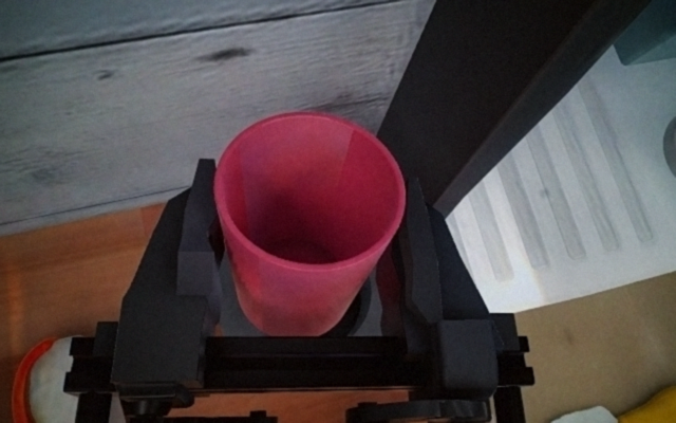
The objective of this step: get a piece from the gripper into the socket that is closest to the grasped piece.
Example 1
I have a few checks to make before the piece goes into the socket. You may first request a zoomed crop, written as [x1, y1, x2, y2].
[100, 110, 400, 410]
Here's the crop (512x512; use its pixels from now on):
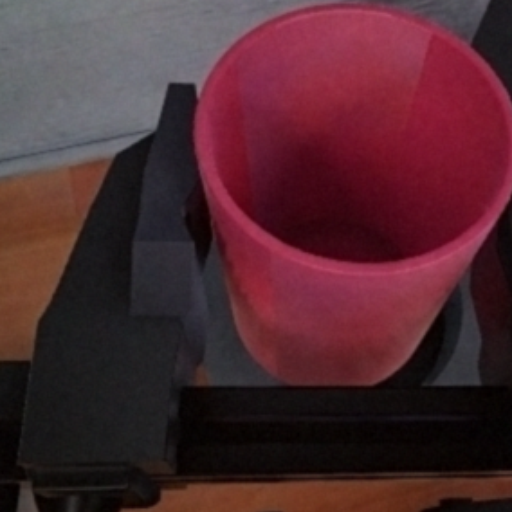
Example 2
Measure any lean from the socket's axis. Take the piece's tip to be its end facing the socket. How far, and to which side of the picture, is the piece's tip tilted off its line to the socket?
2° to the left
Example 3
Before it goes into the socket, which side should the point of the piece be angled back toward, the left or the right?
It should be angled back toward the right.
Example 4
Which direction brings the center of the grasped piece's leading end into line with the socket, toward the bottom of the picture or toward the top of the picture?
Up
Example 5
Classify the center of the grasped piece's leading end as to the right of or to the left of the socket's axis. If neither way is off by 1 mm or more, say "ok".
Left
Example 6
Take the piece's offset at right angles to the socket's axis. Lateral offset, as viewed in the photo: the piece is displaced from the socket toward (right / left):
Left
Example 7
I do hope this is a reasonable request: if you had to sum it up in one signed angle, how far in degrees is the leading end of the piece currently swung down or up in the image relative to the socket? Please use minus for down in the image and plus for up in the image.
-16°
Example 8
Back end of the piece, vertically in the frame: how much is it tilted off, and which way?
16°, up
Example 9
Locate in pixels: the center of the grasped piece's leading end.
(331, 301)
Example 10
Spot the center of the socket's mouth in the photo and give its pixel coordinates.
(362, 307)
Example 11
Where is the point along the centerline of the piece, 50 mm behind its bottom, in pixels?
(358, 145)
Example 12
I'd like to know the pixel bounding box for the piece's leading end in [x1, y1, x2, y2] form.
[232, 217, 426, 395]
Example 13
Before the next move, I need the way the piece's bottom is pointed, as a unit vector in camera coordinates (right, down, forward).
[-0.14, 0.52, 0.84]
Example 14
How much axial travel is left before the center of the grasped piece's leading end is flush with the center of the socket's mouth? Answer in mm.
Unclear from nearly end-on: about 22 to 42 mm. A side view would help.
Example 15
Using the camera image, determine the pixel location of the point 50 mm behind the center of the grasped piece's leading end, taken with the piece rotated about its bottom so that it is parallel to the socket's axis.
(345, 247)
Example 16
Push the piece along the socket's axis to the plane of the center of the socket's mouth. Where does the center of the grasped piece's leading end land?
(326, 318)
